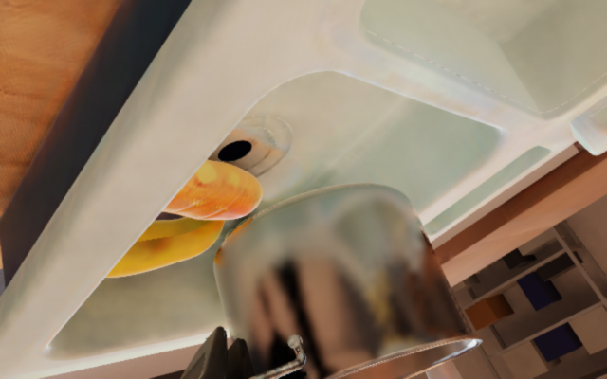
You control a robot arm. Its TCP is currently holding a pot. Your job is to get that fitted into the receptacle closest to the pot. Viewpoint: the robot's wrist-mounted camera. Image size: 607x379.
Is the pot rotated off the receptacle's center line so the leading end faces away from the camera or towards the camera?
away
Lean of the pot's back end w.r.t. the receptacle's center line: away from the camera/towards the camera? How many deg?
towards, 2 degrees
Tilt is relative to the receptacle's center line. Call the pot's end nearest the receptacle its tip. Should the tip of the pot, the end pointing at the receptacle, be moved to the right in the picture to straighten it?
No
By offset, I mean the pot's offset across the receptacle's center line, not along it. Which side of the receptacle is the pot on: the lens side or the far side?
the lens side
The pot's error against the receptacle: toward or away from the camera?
Toward
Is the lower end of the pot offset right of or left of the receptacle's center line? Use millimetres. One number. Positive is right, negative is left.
14.6
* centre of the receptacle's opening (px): [283, 248]
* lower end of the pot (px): [312, 233]
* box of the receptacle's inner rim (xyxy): [27, 55, 523, 367]
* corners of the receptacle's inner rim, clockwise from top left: [297, 55], [523, 136], [278, 317], [27, 367]
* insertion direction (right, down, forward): [-0.40, -0.82, 0.41]
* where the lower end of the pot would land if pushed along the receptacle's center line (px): [306, 221]
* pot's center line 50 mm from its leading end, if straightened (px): [363, 340]
